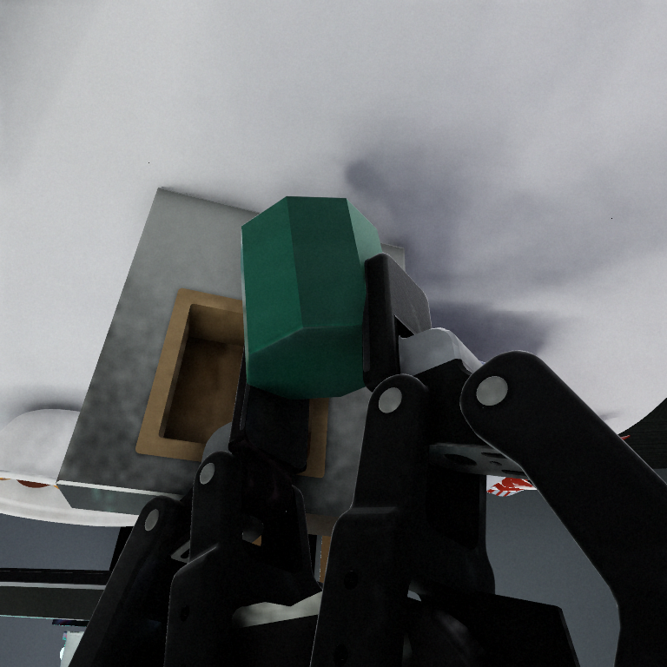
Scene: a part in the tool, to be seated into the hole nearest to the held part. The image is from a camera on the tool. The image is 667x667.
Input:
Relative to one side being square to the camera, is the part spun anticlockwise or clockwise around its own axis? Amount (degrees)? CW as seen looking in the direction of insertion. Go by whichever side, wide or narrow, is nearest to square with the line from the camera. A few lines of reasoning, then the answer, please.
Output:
Across its leading end, its midline runs from (275, 338) to (336, 337)
Square to the camera, that would run from (276, 330) to (336, 345)
So it's rolled about 18° anticlockwise
So: 18° anticlockwise

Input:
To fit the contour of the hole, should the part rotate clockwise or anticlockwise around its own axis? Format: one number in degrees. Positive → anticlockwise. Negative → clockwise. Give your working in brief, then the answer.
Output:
Across its leading end, its midline runs from (275, 338) to (336, 337)
Matched to the hole, that would run from (275, 333) to (337, 342)
So it's rolled about 11° anticlockwise
So: -11

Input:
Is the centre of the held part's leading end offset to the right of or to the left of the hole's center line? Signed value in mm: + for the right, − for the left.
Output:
11.9

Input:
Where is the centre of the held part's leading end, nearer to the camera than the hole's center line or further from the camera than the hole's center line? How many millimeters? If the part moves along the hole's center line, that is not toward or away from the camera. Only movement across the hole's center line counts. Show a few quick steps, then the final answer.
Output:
Leading end at (306, 338), hole at (247, 377)
Gap along the axis ≈ 16.6 mm
Pushed straight in, it lands at (294, 363)
Its miss has a component of 29.9 px further from the camera
Scale that way ≈ 2.83 px/mm
Offset = 29.9 / 2.83 = 10.6 mm
So: 10.6 mm further

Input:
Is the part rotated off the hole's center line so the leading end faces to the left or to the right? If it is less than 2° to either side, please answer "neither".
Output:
Right

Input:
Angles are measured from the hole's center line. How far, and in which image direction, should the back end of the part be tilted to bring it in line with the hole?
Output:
7° to the right
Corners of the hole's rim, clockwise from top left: (191, 303), (319, 328), (309, 458), (157, 437)
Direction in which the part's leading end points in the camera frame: [-0.17, 0.53, 0.83]
